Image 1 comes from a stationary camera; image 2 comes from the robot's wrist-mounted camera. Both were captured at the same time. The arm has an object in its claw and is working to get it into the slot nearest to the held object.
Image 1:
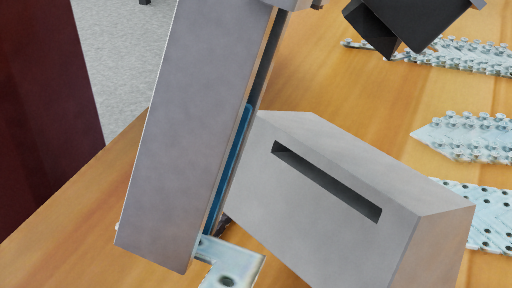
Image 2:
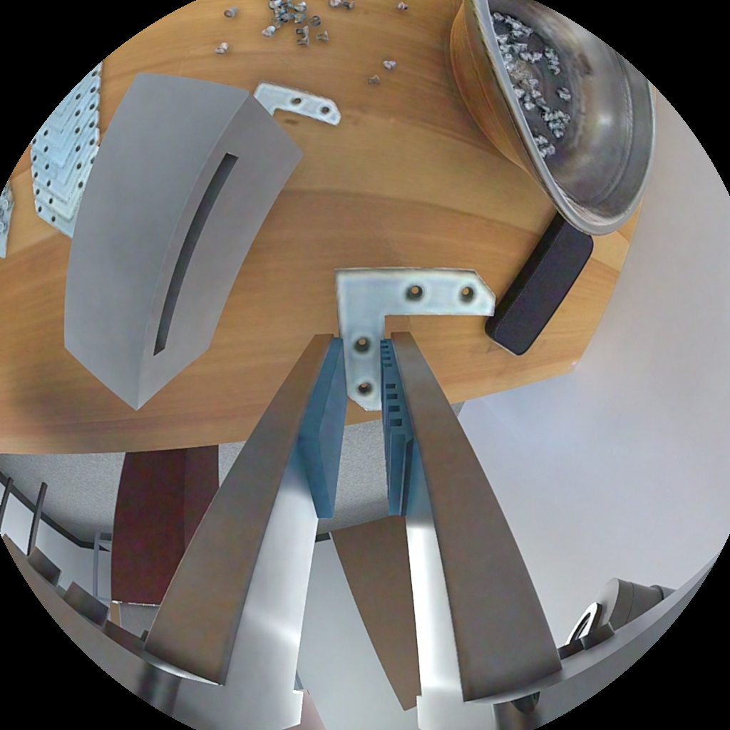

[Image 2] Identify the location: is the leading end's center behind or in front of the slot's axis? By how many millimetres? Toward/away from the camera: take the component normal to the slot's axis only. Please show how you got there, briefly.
Image 2: leading end at (334, 269), slot at (183, 262)
Image 1: leading end at (266, 258), slot at (321, 178)
Let g be the gap along the axis, d the offset away from image 2's camera, and s the offset downward in image 2
s ≈ -17.0 mm
In image 2 it looks 33.5 mm out along the axis: 0.86 g + 0.51 d + 0.07 s = 33.5
In image 1 it looks 23.1 mm across the axis (down is positive): 0.67 d - 0.74 s = 23.1
Solving: g = 31.0 mm, d = 15.7 mm
So: 15.7 mm behind

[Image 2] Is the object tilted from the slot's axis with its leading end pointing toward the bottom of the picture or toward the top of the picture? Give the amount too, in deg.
10 deg up

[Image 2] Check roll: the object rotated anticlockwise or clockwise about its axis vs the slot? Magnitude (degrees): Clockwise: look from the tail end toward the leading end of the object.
1 deg anticlockwise

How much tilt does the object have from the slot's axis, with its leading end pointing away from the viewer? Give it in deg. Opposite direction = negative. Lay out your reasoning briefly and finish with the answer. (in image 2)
If it were straight, the object would be seen about 87° from end-on
It's seen about 90° from end-on
Its tail end leans 90 - 87 = 3° away from the viewer, so its leading end points toward the viewer
So: -3

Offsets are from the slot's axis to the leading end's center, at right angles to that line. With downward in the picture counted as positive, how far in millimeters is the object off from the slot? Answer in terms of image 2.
-17.0 mm

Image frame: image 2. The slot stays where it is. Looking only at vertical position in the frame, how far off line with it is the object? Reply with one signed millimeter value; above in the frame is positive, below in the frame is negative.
+17.0 mm
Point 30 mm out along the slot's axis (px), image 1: (261, 184)
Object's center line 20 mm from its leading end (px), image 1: (210, 263)
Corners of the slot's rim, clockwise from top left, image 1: (274, 139), (383, 209), (376, 224), (270, 152)
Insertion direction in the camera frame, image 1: [0.72, -0.02, 0.70]
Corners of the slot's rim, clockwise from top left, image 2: (227, 151), (238, 157), (164, 348), (152, 357)
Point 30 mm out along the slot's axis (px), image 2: (288, 325)
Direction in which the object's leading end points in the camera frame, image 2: [-0.73, -0.61, -0.30]
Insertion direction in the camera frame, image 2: [-0.84, -0.50, -0.21]
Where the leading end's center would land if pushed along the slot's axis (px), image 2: (240, 216)
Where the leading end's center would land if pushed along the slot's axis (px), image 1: (328, 243)

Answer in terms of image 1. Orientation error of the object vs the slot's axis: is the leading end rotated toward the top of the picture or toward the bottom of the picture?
Down

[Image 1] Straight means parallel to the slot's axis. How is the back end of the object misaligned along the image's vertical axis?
Tilted up
